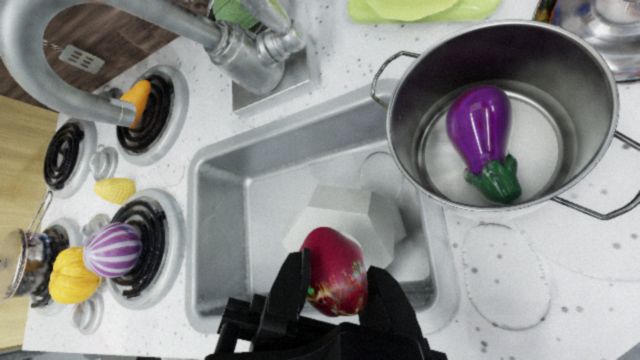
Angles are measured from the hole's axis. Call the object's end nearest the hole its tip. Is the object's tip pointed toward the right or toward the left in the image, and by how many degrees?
Toward the left, 13°

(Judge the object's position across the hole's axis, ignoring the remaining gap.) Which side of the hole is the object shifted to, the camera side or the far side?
The camera side, 25.9 mm.

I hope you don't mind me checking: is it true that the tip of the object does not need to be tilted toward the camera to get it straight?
No
